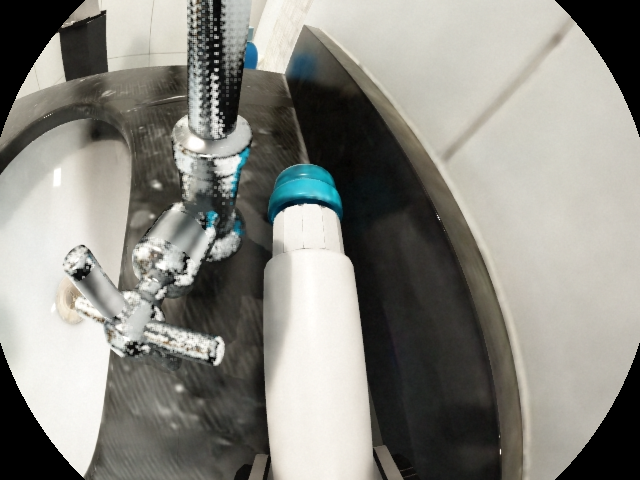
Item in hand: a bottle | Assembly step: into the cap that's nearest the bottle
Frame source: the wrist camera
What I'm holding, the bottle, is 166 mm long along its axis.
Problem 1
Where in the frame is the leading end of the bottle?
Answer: x=306, y=224

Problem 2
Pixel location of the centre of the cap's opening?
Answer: x=305, y=219

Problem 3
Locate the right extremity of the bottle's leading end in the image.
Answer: x=339, y=222

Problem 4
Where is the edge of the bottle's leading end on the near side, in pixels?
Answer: x=305, y=203

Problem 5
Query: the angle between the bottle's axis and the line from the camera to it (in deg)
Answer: 56

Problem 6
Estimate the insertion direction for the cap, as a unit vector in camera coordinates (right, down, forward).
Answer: [-0.05, -0.87, 0.49]

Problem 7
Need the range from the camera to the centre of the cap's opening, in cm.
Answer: 12.0 cm

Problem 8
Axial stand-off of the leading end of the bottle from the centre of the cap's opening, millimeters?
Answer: 3.9 mm

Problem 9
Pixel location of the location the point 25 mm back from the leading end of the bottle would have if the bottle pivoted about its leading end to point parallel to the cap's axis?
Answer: x=307, y=270

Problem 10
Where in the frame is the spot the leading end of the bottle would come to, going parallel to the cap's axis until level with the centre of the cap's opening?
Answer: x=306, y=217

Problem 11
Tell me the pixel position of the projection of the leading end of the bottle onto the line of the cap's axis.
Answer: x=305, y=226

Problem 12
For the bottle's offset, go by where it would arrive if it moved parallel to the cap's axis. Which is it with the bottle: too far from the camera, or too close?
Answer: Too close to the camera, 1.8 mm.

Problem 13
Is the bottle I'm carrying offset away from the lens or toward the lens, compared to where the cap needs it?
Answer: It's offset toward the lens.

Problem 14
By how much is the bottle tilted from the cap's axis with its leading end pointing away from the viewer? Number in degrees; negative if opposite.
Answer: 0

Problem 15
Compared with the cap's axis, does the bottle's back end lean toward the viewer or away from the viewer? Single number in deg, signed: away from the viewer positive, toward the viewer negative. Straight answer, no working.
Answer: 0

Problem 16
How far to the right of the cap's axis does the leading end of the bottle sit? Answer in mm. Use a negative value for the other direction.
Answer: 0.4

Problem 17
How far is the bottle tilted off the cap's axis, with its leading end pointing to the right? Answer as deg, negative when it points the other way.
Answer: -1
